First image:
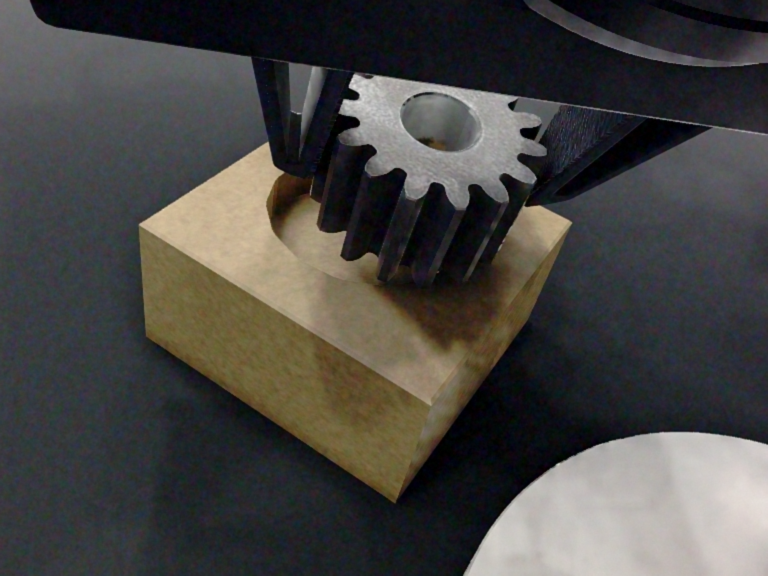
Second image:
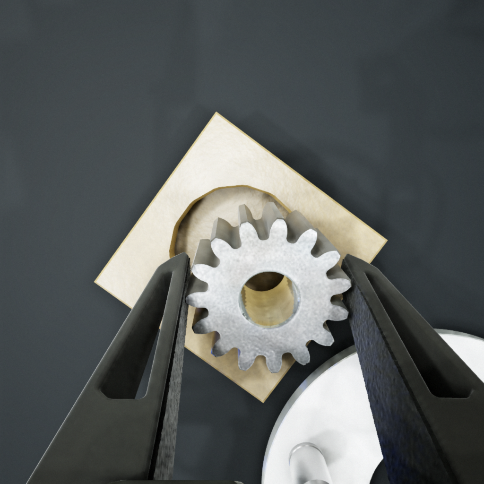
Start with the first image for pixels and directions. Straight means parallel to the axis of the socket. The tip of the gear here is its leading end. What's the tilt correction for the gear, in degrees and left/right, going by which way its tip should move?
4° right
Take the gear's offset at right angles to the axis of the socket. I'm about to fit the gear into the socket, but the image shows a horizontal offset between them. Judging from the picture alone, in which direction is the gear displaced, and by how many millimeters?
Right, 8.3 mm.
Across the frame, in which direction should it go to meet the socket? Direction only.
left
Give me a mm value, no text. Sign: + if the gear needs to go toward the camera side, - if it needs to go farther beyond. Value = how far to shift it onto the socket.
-2.4
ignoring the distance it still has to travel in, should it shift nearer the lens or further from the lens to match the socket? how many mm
further from the lens, 2.4 mm
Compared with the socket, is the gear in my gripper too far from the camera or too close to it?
It's too close to the camera.
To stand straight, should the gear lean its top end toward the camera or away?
away
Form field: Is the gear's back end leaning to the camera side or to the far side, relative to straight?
The back end leans 10° to the camera side.
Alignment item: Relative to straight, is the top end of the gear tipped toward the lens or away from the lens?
The top end is tipped 10° toward the lens.
